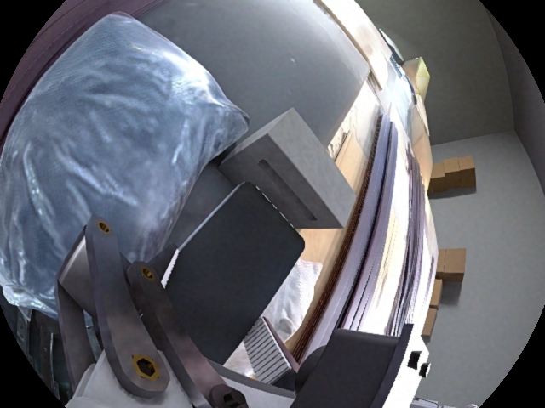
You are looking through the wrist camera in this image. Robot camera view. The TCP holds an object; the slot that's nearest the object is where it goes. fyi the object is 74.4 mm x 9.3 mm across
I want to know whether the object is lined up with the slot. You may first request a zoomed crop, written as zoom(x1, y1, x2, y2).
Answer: zoom(90, 70, 420, 400)
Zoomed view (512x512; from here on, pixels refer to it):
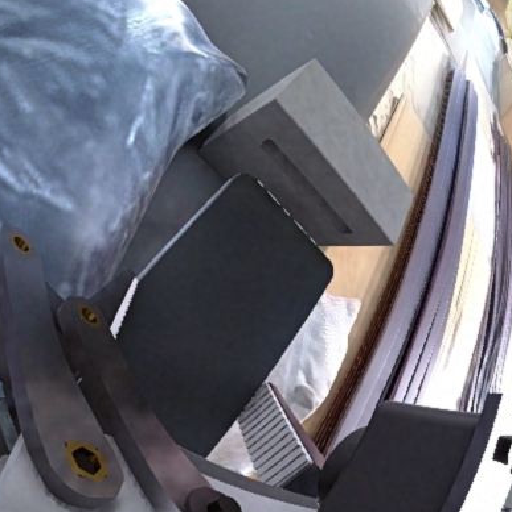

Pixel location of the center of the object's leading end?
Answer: (291, 222)

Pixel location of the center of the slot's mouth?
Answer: (309, 191)

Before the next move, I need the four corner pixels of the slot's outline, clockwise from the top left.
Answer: (257, 143), (269, 137), (354, 233), (339, 234)

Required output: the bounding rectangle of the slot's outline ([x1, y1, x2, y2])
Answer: [257, 137, 354, 234]

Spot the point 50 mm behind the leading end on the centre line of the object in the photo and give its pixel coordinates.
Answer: (231, 299)

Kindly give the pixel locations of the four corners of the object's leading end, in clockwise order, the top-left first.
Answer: (243, 176), (251, 171), (336, 264), (325, 264)

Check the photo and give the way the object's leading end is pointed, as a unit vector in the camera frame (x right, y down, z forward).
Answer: [0.54, -0.67, 0.51]

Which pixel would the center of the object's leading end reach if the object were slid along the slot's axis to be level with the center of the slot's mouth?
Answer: (312, 188)

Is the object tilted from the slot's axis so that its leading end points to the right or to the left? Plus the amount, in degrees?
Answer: Right, 4.6°

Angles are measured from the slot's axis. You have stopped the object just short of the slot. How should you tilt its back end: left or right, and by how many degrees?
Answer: Right, 4.6°

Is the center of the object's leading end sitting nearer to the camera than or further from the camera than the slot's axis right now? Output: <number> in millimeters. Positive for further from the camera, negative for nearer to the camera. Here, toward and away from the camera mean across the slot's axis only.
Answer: -4.3

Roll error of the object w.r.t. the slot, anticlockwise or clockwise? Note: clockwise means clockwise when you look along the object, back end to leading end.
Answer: Anticlockwise

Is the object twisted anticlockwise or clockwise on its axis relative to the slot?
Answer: Anticlockwise

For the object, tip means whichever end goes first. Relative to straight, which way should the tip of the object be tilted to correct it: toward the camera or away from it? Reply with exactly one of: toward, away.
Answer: toward

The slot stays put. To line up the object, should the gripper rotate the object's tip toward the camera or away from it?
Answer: Rotate the tip 4.1° toward the camera.
